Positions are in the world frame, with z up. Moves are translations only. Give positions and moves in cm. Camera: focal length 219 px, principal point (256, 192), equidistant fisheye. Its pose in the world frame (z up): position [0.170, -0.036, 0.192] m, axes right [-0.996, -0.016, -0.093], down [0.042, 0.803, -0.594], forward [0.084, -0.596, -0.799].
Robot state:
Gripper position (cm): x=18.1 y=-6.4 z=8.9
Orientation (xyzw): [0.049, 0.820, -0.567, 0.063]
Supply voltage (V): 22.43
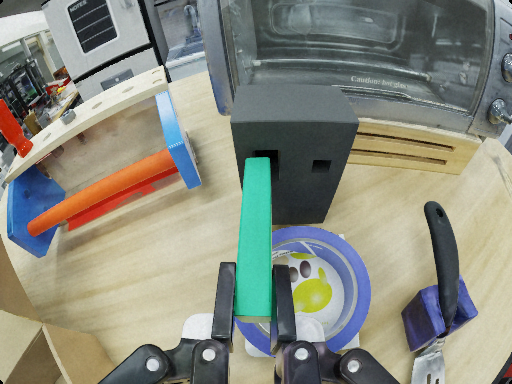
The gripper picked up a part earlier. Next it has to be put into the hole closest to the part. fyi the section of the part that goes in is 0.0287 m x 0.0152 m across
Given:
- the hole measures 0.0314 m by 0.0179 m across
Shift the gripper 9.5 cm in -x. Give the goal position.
x=8.6 y=-6.4 z=8.9
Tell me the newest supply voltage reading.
22.43 V
